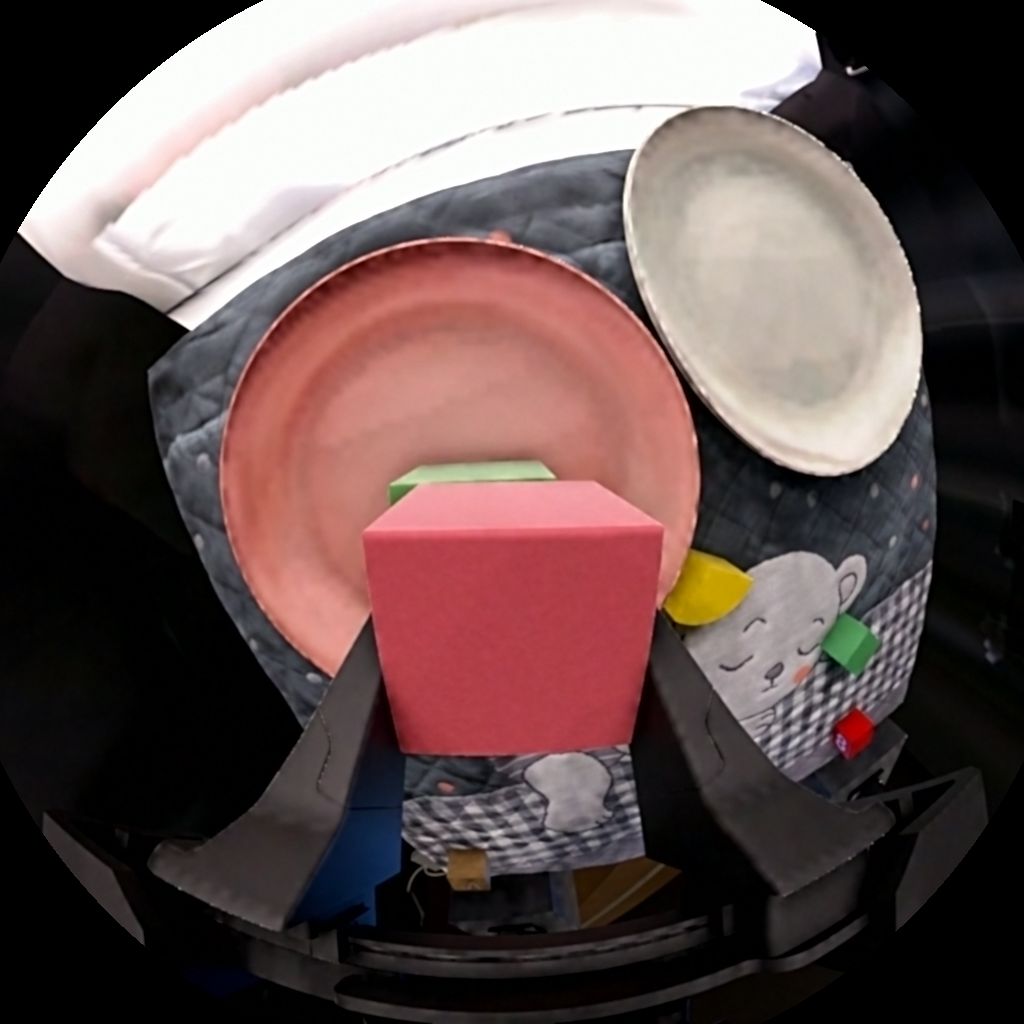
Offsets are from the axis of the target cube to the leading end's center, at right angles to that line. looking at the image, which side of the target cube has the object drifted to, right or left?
right
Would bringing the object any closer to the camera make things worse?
Yes
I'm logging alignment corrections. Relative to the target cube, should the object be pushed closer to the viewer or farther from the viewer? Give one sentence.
It should be pushed farther from the viewer.
